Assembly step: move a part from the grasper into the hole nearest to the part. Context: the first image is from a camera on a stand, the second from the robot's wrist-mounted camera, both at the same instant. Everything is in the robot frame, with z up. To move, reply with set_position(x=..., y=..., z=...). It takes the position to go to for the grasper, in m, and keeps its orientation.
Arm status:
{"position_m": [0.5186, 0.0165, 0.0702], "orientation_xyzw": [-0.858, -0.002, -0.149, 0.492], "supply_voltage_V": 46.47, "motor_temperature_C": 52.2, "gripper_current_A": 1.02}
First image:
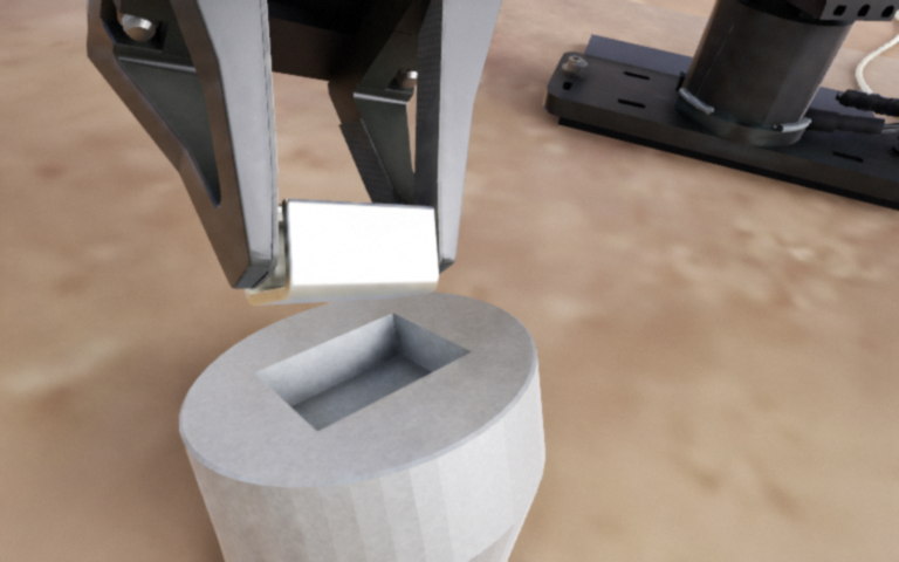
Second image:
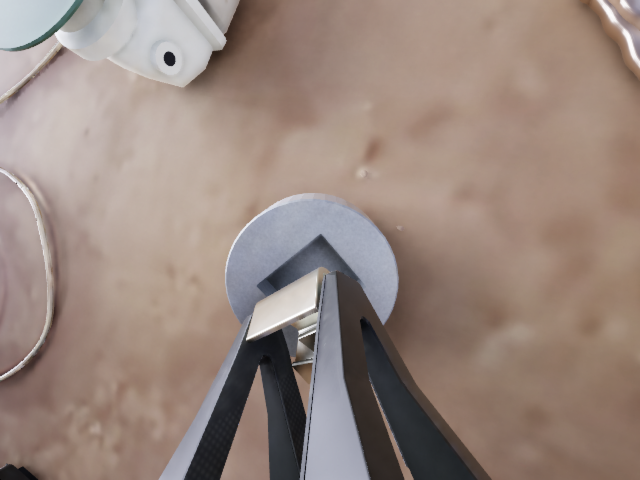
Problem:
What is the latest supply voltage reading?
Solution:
46.47 V
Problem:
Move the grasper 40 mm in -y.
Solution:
set_position(x=0.5186, y=-0.0235, z=0.0702)
